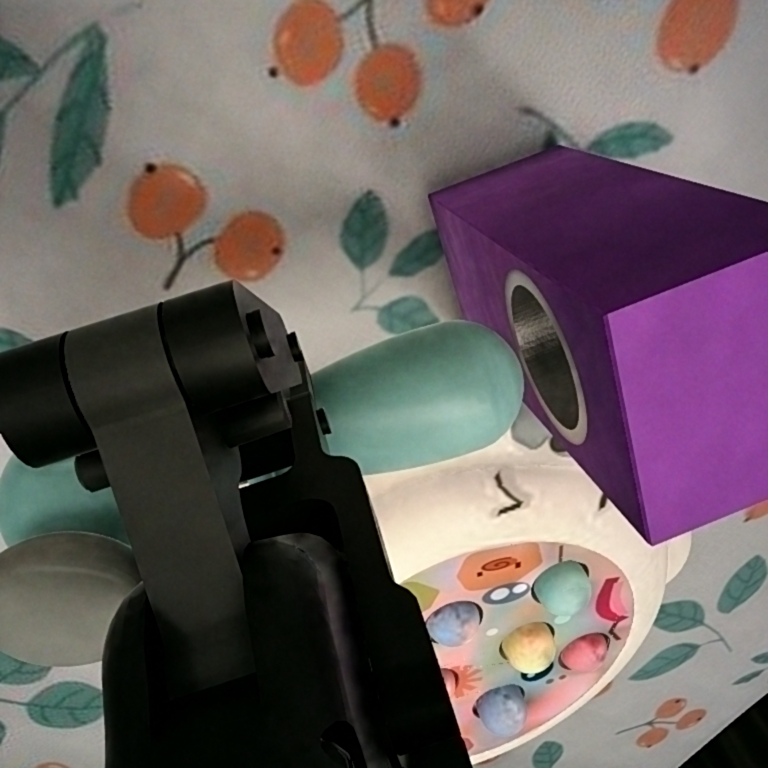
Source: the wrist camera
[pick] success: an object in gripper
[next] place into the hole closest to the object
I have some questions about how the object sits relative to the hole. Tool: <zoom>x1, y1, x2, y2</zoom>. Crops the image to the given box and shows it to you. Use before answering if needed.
<zoom>250, 100, 660, 510</zoom>
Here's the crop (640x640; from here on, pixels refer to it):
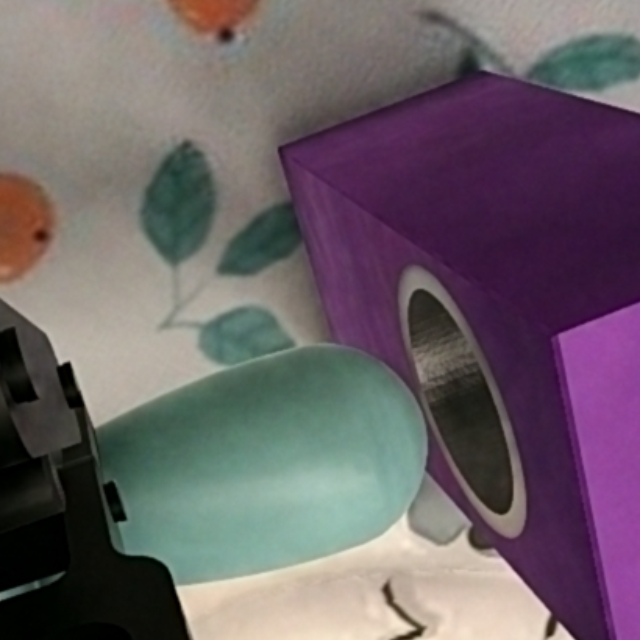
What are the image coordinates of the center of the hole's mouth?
(457, 403)
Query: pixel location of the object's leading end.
(421, 418)
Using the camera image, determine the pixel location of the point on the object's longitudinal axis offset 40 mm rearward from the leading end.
(178, 491)
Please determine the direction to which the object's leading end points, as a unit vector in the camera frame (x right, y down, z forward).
[0.96, -0.29, 0.04]
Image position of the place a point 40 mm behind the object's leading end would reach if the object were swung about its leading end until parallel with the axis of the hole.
(185, 511)
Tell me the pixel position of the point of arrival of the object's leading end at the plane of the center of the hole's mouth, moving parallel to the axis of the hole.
(461, 403)
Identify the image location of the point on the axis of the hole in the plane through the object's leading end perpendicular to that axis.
(418, 418)
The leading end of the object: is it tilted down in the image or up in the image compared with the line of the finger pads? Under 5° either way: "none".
none
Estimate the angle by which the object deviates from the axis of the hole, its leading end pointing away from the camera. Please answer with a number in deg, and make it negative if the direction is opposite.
0
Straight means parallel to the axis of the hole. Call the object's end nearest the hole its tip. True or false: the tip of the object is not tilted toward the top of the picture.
True
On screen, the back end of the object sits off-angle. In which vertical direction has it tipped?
Up
